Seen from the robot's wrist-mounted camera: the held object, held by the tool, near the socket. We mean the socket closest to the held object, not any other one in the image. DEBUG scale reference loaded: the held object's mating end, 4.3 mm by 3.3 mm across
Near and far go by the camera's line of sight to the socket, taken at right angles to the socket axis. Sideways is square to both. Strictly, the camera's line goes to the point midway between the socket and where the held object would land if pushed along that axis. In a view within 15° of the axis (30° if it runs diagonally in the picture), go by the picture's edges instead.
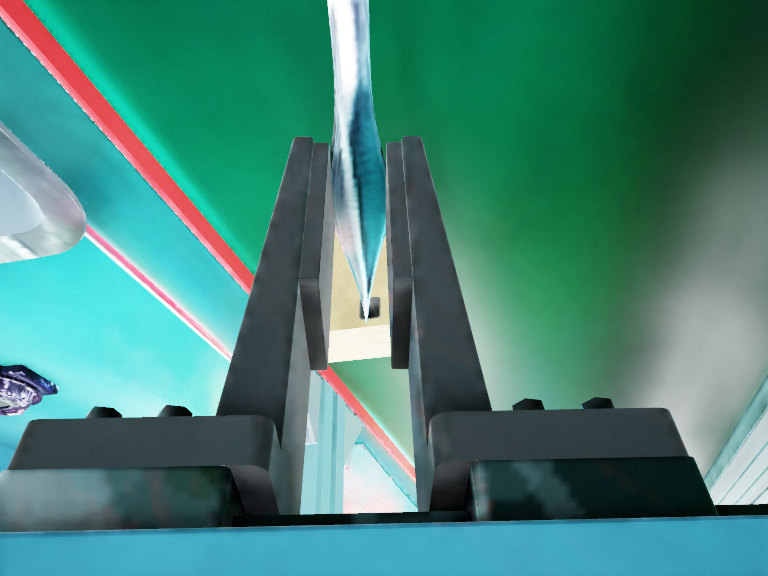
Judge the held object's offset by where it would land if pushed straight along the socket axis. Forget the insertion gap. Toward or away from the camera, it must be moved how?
Away from the camera

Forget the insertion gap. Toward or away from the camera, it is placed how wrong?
Too much toward the camera

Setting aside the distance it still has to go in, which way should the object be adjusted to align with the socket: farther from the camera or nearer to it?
Farther

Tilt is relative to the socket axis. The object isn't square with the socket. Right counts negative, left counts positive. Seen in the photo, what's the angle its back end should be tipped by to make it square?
11.8°

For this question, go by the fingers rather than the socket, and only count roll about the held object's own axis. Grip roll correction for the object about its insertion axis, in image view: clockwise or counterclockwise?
clockwise

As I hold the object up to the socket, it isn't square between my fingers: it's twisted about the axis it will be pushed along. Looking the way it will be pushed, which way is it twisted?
Counterclockwise

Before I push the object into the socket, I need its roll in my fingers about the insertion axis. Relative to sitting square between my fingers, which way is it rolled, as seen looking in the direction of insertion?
Counterclockwise

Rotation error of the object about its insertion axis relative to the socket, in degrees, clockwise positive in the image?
-11.2

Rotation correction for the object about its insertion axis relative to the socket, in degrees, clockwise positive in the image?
+11.2

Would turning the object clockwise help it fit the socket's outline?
Yes.
